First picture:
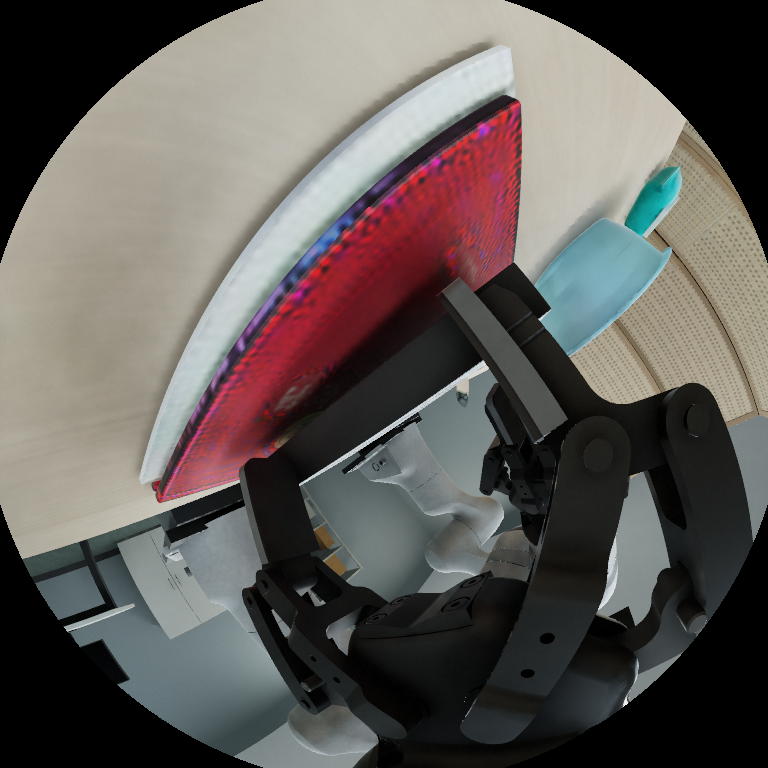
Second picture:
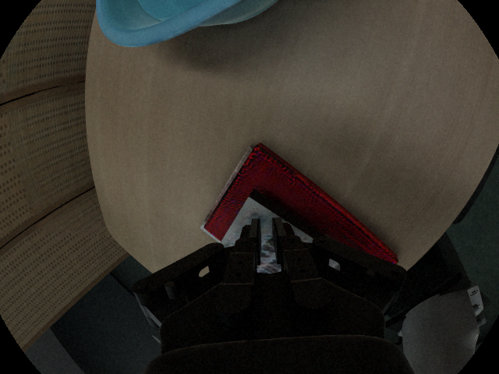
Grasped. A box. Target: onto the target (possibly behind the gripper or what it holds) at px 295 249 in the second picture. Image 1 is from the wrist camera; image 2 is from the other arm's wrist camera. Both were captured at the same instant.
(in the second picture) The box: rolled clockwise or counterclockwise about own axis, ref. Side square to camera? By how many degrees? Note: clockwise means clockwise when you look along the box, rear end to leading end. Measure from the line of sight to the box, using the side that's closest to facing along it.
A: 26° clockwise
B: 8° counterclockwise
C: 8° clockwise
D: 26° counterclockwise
A
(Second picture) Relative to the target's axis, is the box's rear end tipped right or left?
right
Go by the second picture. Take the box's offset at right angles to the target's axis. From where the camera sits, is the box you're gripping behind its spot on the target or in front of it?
In front
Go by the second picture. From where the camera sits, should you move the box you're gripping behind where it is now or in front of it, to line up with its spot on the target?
Behind
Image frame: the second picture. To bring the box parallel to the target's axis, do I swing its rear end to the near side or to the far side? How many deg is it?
far side, 1°
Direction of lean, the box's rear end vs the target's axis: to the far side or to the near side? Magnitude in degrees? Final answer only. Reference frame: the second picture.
near side, 1°
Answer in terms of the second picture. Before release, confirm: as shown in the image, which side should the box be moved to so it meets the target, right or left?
Right
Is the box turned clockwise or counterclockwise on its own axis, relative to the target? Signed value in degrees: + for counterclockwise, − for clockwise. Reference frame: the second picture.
3
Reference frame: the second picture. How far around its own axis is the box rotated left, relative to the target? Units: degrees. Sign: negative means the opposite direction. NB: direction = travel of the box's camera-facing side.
3
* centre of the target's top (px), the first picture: (358, 375)
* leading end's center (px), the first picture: (388, 388)
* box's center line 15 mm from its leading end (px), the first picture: (405, 413)
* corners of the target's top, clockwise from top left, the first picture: (522, 97), (514, 282), (316, 454), (157, 504)
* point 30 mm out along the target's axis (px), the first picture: (392, 421)
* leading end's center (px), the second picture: (288, 253)
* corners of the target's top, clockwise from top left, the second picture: (253, 141), (399, 262), (316, 306), (202, 228)
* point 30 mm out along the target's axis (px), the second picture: (289, 266)
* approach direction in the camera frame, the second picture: [0.39, -0.43, 0.82]
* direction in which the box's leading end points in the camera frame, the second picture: [0.30, -0.43, 0.85]
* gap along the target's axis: 15.7 mm
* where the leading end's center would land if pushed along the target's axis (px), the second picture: (291, 244)
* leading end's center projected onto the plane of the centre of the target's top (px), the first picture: (370, 364)
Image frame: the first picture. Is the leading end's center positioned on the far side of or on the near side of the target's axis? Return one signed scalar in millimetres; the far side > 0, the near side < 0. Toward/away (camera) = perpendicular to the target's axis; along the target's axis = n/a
-1.2
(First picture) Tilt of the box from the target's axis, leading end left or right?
right
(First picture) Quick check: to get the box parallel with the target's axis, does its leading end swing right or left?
left
